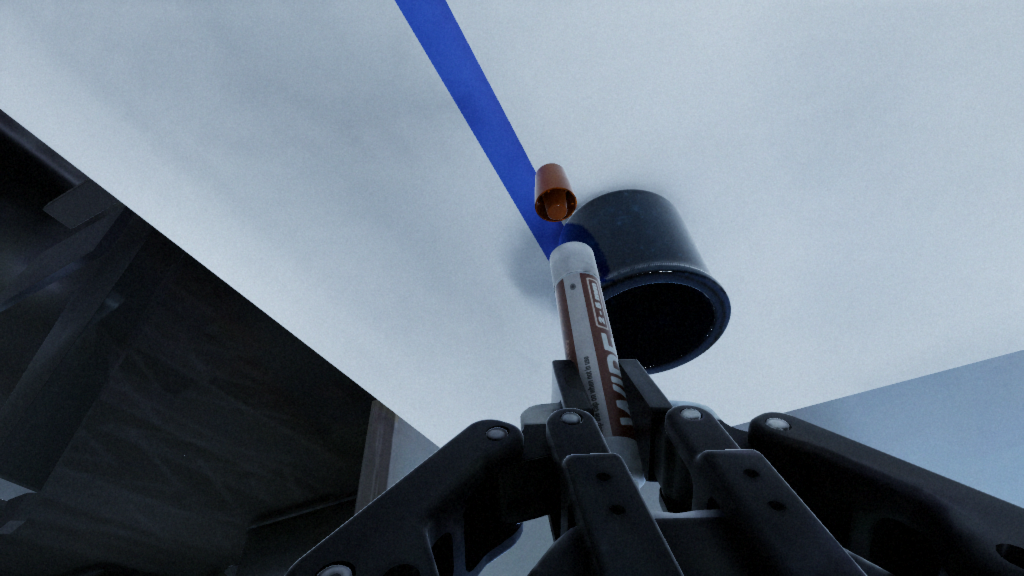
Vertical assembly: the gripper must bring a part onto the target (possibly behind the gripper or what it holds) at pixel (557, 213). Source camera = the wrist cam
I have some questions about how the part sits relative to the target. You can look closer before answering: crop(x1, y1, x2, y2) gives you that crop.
crop(510, 190, 660, 340)
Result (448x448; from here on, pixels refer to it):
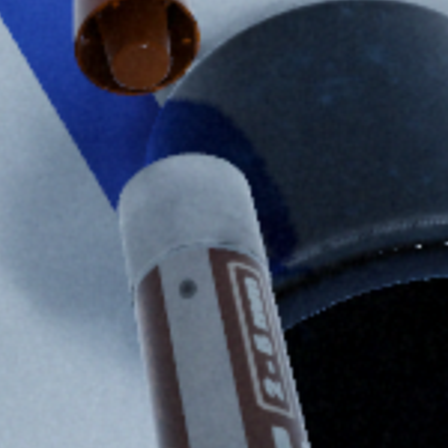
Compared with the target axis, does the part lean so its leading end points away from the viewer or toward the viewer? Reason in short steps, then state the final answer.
If it were straight, the part would be seen about 43° from end-on
It's seen about 45° from end-on
Its tail end leans 45 - 43 = 2° away from the viewer, so its leading end points toward the viewer
So: Toward
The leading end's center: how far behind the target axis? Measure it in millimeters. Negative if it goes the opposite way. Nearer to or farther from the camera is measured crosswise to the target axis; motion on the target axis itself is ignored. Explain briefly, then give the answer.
Leading end at (183,201), target at (141,68)
Gap along the axis ≈ 25.4 mm
Pushed straight on, it lands at (160,86)
Its miss has a component of 21.3 px away from the viewer
Scale that way ≈ 5.44 px/mm
Offset = 21.3 / 5.44 = 3.9 mm
So: 3.9
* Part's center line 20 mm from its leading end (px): (205,312)
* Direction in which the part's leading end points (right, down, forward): [-0.06, -0.74, 0.67]
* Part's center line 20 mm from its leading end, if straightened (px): (205,307)
